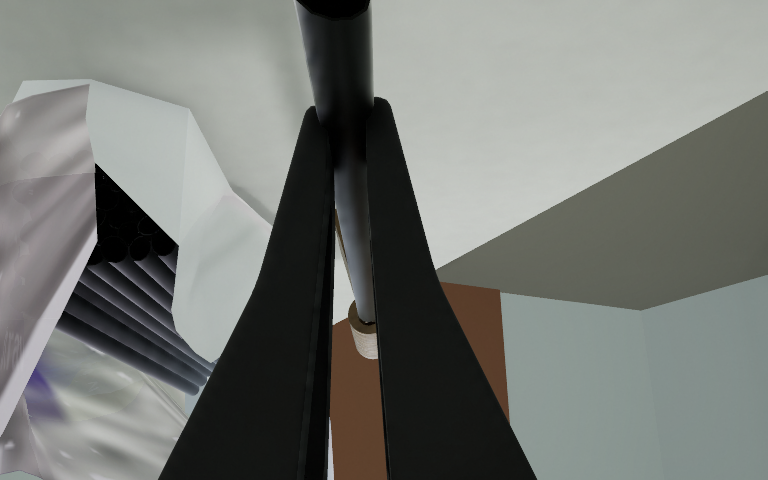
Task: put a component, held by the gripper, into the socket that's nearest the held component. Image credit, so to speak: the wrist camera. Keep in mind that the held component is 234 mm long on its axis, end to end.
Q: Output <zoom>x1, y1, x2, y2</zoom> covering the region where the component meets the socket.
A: <zoom>320, 260, 420, 360</zoom>
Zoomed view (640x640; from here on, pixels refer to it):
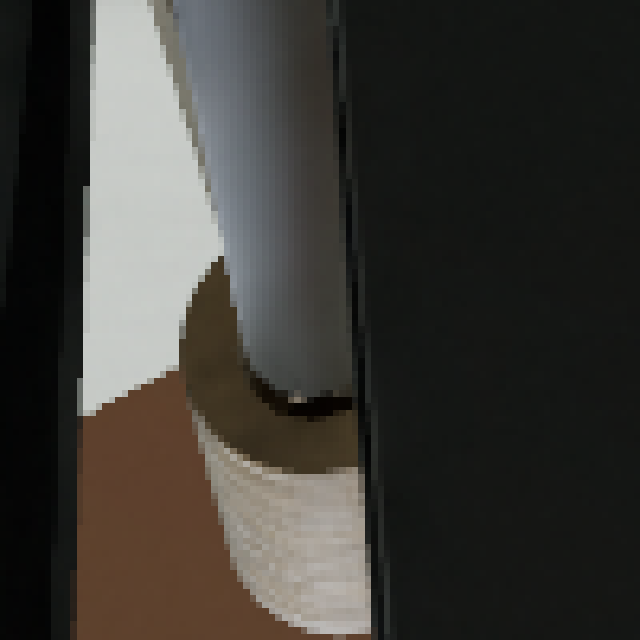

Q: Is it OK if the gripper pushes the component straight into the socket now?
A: Not yet. Tilt the component's rear end 5° toward the top of the picture, pivoting on its leading end. Then slide it straight in.
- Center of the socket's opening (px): (311, 345)
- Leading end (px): (308, 331)
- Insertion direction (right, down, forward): [0.02, 0.33, 0.95]
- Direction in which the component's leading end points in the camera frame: [0.00, 0.25, 0.97]
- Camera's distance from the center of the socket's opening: 31.4 cm
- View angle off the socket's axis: 13°

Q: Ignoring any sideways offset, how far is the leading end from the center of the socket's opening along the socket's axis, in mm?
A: Unclear from nearly end-on: probably 0 to 32 mm. A look from the side would settle it.
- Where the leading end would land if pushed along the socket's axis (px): (312, 351)
